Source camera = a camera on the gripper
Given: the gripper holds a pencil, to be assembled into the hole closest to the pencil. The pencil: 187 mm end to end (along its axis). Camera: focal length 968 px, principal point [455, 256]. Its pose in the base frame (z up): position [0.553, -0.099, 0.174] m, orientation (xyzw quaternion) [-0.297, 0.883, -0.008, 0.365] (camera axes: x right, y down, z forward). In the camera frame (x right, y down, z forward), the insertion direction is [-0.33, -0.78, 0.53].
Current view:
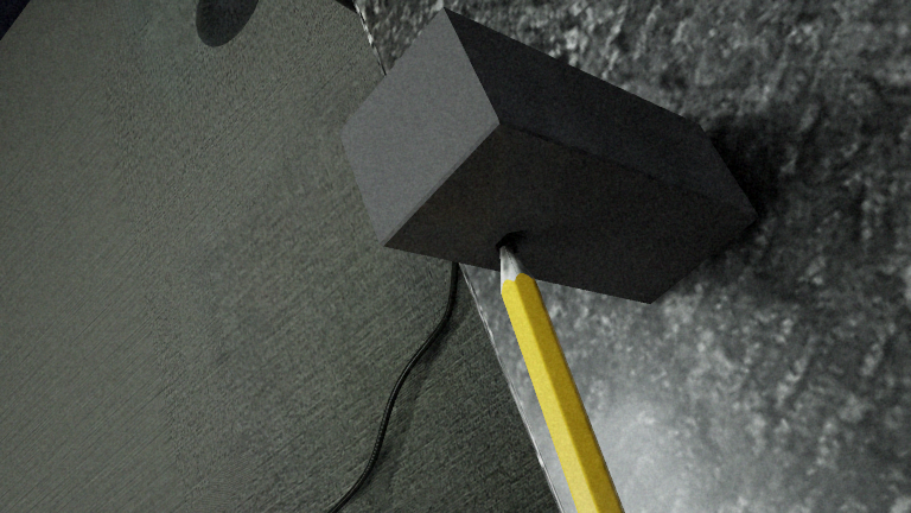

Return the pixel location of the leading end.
[504, 247]
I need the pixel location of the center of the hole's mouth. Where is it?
[513, 242]
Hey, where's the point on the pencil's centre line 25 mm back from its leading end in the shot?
[540, 346]
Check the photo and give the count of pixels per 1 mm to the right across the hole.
5.0
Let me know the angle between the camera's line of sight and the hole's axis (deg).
58.7
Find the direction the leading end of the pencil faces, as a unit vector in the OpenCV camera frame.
[-0.23, -0.73, 0.64]
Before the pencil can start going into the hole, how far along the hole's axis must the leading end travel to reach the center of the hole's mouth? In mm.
1.2 mm
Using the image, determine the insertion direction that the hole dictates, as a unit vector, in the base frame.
[0.93, -0.37, 0.00]
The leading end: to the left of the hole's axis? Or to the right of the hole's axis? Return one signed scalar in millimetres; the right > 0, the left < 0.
-2.1
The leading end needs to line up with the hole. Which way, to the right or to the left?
Right
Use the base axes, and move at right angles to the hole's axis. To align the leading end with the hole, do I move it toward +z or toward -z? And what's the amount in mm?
2.7 mm -z
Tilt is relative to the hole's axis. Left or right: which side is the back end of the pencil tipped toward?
Left
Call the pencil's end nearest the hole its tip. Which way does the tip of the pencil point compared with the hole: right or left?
Right
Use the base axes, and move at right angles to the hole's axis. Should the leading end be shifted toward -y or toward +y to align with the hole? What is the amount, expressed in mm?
1.0 mm -y
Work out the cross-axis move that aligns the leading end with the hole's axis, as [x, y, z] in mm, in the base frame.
[-0.4, -1.0, -2.7]
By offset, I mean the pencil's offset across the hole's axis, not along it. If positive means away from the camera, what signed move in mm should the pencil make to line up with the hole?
+1.9 mm
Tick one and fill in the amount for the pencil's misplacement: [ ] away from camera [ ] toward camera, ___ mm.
Toward camera, 1.9 mm
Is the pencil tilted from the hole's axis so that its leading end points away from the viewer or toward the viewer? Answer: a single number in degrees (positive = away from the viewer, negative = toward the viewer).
8.2
